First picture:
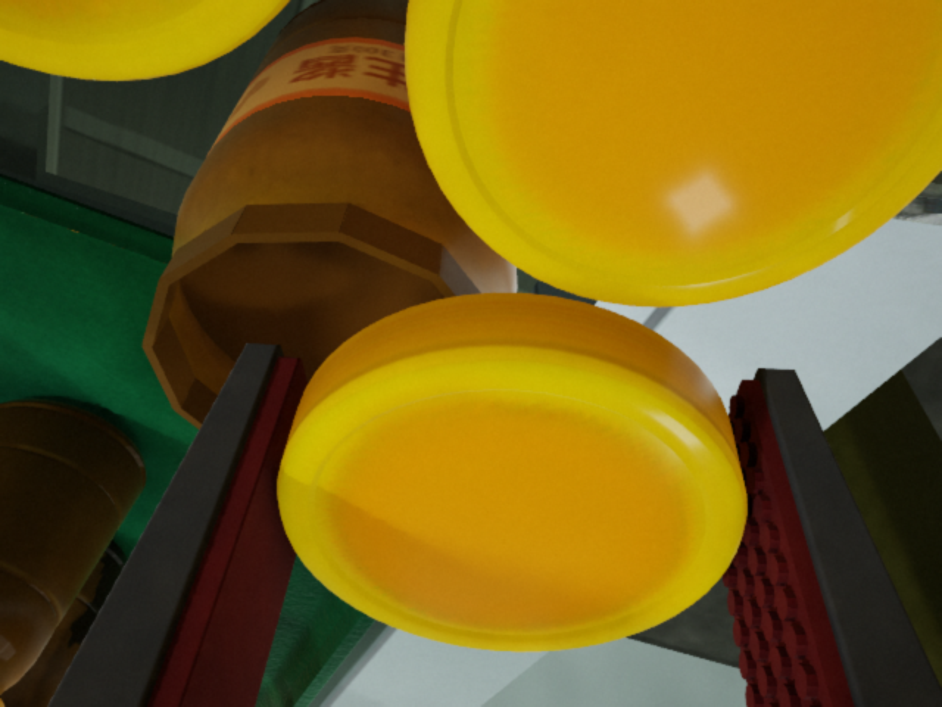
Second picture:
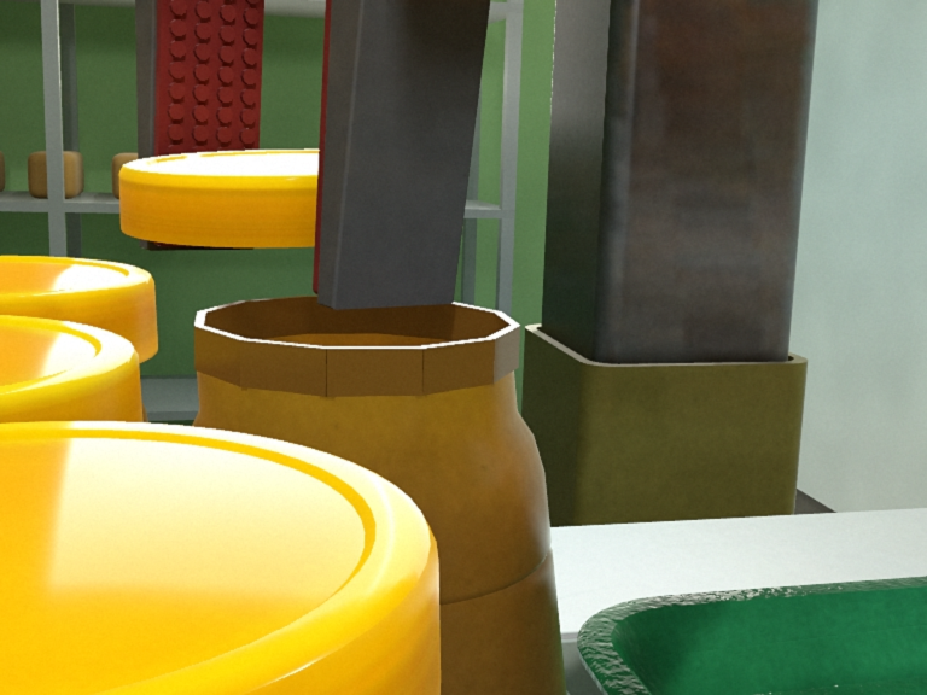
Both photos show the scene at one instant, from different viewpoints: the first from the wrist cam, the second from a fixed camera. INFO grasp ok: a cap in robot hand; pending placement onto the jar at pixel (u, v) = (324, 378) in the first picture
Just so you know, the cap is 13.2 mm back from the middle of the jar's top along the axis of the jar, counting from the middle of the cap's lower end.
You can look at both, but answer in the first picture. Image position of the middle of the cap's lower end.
(508, 470)

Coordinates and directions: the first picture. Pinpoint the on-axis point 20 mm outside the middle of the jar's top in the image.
(293, 489)

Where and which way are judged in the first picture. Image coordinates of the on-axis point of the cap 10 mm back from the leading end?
(506, 531)

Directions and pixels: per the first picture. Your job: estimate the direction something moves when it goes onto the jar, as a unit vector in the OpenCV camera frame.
[0.05, -0.68, 0.73]

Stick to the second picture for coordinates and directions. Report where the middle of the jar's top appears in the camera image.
(357, 318)

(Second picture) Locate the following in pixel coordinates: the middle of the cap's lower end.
(291, 222)

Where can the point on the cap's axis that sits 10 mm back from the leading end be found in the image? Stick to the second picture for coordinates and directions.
(289, 166)

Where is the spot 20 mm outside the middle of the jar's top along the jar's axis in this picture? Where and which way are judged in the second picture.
(359, 193)

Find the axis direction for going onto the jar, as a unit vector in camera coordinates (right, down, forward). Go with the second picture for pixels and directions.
[-0.03, 0.98, 0.19]

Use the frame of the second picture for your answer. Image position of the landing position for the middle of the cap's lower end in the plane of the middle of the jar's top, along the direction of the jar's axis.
(291, 294)

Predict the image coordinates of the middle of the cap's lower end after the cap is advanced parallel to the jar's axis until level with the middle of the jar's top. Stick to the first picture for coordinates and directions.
(509, 400)

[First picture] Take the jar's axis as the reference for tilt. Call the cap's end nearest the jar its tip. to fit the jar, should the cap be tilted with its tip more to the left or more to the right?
left

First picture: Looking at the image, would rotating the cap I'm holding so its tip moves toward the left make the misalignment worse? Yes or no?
No

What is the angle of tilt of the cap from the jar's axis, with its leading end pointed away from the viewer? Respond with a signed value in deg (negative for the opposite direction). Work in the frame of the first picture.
3

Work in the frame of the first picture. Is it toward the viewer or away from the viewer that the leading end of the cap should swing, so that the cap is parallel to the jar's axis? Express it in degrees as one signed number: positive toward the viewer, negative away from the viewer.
3

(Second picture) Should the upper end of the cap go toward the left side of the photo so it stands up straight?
No

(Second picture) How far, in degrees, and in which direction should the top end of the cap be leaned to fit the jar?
2° to the right
